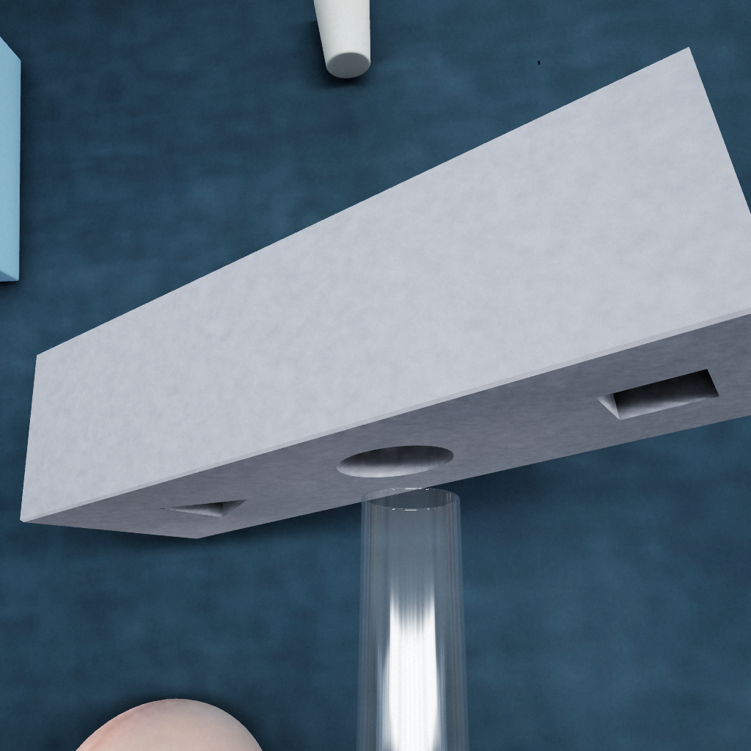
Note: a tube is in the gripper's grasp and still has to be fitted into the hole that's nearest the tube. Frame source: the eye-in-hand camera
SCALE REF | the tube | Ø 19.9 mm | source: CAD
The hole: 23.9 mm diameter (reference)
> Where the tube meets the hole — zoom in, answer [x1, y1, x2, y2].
[170, 331, 590, 751]
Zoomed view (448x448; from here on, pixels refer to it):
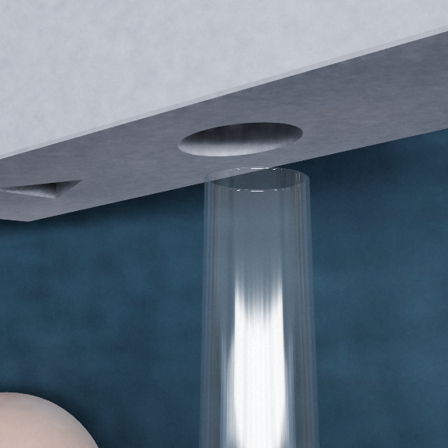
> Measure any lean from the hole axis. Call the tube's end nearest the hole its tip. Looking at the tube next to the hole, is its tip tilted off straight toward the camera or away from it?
Its tip is tilted off away from the camera.
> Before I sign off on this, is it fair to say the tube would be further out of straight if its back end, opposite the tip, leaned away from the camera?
No
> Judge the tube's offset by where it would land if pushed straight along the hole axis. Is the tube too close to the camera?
No.
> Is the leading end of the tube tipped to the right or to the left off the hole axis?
right
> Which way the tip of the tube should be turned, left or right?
It should be turned to the left.
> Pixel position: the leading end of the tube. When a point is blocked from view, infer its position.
(256, 178)
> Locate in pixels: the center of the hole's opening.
(240, 140)
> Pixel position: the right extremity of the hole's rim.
(303, 133)
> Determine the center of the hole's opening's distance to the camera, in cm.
13.6 cm
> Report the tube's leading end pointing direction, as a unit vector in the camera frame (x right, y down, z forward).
[0.01, -0.92, 0.40]
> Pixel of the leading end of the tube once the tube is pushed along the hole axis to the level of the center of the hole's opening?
(252, 143)
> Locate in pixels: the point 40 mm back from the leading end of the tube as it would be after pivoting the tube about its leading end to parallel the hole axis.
(284, 412)
